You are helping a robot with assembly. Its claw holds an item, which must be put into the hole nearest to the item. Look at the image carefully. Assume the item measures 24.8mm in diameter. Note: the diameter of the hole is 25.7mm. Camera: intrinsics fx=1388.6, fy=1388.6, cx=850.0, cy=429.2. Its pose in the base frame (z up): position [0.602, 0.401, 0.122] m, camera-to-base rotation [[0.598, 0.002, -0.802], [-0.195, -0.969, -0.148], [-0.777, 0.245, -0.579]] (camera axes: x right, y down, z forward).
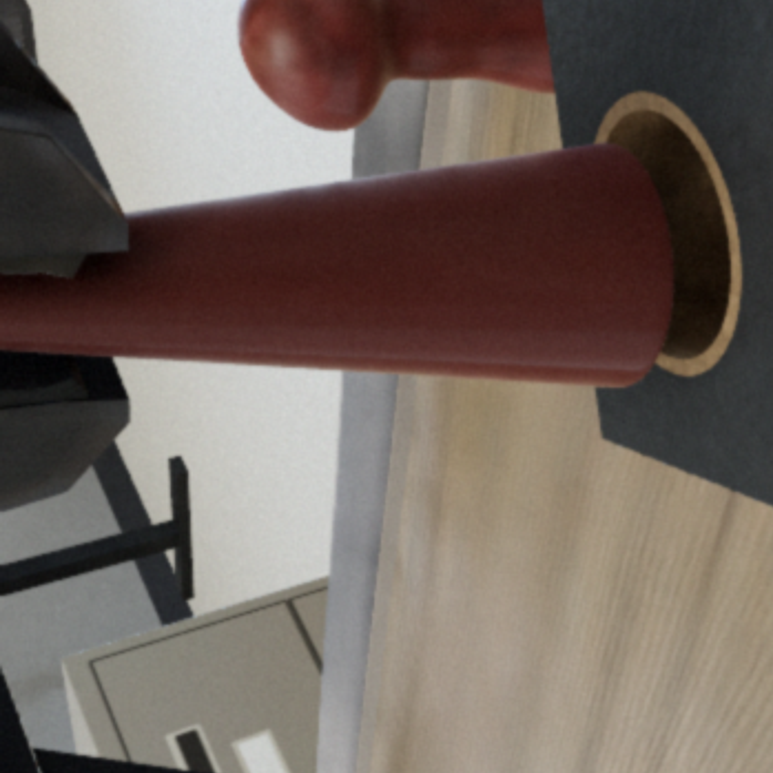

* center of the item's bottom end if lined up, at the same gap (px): (622, 244)
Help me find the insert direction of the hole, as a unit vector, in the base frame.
[0.00, 0.00, -1.00]
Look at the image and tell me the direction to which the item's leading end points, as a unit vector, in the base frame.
[-0.02, -0.14, -0.99]
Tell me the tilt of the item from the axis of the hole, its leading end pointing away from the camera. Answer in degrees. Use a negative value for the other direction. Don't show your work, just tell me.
+1
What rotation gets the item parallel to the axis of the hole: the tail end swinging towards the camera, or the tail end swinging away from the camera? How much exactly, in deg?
away, 1 deg
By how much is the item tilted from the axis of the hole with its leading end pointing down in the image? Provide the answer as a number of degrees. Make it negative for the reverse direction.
+8
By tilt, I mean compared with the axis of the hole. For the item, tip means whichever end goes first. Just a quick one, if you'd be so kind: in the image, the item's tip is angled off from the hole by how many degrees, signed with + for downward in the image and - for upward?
+8°
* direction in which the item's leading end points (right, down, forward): [0.79, -0.11, 0.61]
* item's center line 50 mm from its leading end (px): (61, 289)
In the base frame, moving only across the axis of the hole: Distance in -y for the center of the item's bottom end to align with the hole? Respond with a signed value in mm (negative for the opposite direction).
-2.0
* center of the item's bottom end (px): (613, 266)
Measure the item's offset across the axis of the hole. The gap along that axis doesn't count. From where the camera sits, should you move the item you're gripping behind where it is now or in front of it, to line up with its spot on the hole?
In front
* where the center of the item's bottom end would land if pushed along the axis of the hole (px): (649, 259)
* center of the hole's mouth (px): (659, 237)
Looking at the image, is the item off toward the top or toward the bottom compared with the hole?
It's off toward the bottom of the image.
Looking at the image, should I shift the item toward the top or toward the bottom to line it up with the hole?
Shift it toward the top of the image.
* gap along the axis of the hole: 4.4 mm
